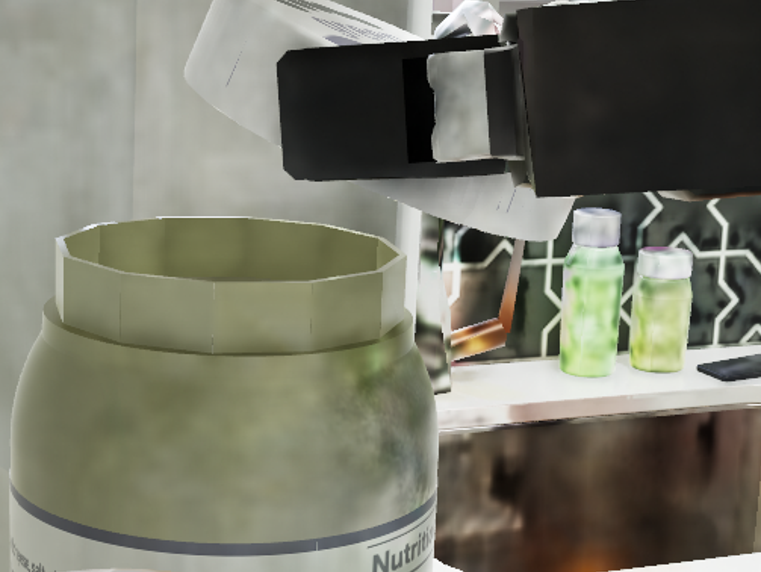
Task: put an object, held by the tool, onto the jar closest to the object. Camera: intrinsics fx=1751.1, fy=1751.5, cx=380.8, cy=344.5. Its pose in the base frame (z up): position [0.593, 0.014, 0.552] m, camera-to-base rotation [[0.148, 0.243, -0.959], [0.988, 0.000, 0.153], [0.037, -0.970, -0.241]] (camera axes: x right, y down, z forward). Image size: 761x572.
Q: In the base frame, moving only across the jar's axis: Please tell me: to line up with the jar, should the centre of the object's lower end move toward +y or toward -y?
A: -y

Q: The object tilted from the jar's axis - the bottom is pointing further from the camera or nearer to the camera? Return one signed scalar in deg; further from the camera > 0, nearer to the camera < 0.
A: +4

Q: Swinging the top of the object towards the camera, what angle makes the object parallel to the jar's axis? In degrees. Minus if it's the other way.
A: -4

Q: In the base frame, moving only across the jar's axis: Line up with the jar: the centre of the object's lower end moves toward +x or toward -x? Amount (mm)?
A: 17 mm -x

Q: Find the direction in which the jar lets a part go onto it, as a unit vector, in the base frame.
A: [0.00, 0.00, -1.00]

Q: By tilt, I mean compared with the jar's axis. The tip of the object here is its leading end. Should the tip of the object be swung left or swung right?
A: It should be swung right.

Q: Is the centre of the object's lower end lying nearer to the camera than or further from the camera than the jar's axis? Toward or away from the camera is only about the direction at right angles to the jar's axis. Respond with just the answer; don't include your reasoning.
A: nearer

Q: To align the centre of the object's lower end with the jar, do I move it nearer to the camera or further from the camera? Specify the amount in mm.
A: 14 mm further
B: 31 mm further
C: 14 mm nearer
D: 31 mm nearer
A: A

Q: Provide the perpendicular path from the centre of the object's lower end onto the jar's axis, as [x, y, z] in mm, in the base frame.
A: [-17.2, -24.9, 0.0]

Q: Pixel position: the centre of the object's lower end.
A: (373, 151)

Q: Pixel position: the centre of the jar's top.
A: (230, 245)

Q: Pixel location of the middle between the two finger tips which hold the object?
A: (312, 113)

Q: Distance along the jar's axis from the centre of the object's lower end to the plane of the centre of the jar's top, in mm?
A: 21 mm

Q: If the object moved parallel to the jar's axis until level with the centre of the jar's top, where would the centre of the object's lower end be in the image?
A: (369, 263)

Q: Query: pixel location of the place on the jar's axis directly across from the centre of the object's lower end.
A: (232, 136)
